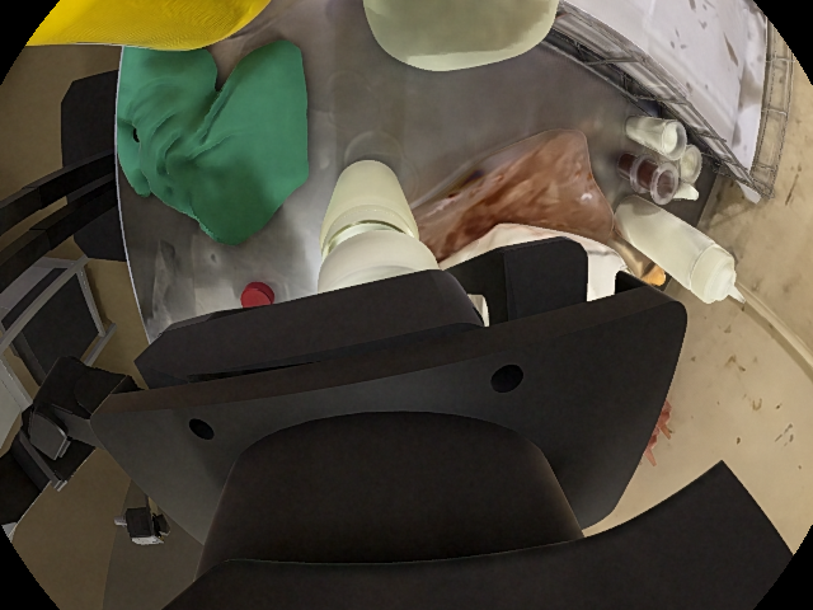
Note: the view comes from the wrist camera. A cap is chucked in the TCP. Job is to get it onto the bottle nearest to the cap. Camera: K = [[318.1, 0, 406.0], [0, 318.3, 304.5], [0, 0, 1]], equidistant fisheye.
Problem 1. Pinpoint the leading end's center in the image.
(379, 283)
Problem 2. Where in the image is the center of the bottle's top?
(370, 265)
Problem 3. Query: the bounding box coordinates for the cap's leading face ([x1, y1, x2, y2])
[318, 229, 438, 325]
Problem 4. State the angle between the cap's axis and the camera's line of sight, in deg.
38.6
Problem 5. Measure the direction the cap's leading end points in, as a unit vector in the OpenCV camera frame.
[-0.14, -0.67, 0.73]
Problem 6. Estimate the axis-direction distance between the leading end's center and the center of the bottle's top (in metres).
0.0209
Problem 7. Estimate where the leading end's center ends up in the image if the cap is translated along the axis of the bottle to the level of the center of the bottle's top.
(377, 261)
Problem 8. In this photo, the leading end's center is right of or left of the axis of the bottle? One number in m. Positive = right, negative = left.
0.0039
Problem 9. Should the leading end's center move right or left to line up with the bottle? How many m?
0.0039 m left
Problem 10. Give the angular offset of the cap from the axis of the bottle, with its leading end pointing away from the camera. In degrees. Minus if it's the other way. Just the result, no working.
-7.0
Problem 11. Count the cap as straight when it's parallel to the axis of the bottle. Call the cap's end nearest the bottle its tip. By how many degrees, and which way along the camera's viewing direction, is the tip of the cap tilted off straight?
7.0° toward the camera
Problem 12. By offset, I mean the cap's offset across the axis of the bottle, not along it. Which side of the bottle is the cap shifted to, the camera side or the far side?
The camera side, 2.3 mm.
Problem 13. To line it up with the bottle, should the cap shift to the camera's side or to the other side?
the other side
